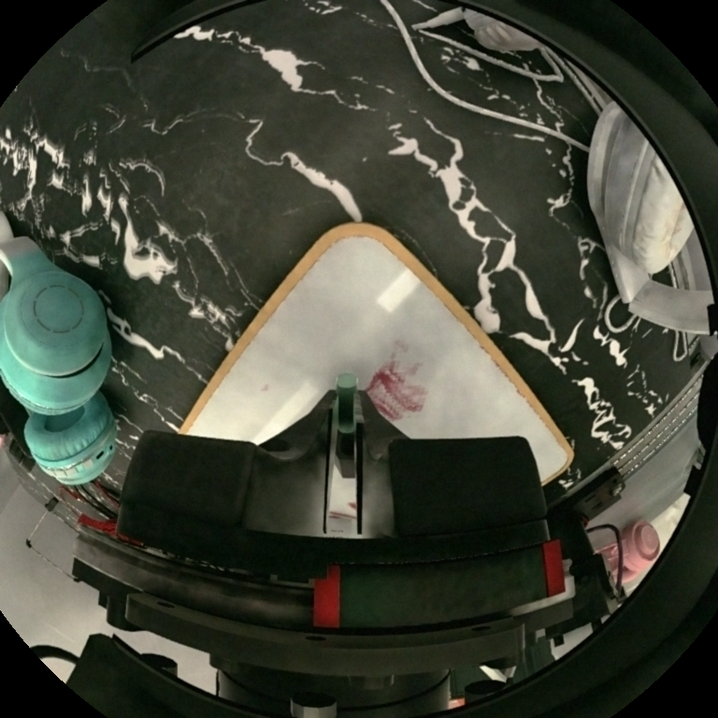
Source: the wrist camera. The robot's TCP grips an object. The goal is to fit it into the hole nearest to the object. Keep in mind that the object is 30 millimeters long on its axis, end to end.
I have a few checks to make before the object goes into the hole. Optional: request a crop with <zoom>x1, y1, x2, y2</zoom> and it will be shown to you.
<zoom>280, 370, 420, 510</zoom>
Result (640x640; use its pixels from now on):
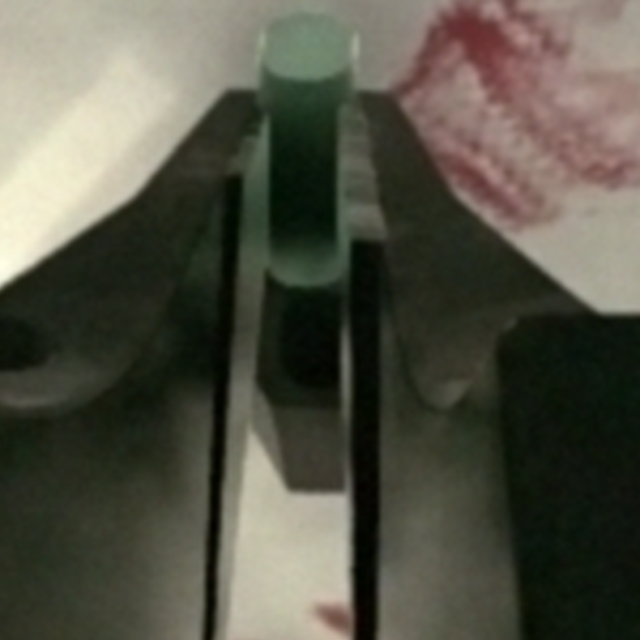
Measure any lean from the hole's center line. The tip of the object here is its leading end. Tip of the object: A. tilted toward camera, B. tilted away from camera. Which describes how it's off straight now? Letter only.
A
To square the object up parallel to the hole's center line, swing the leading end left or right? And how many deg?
5° right
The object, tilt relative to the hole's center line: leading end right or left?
left
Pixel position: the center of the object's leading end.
(307, 251)
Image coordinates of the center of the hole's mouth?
(321, 338)
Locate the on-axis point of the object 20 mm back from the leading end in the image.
(307, 117)
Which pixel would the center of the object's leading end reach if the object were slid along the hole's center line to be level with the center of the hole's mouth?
(318, 338)
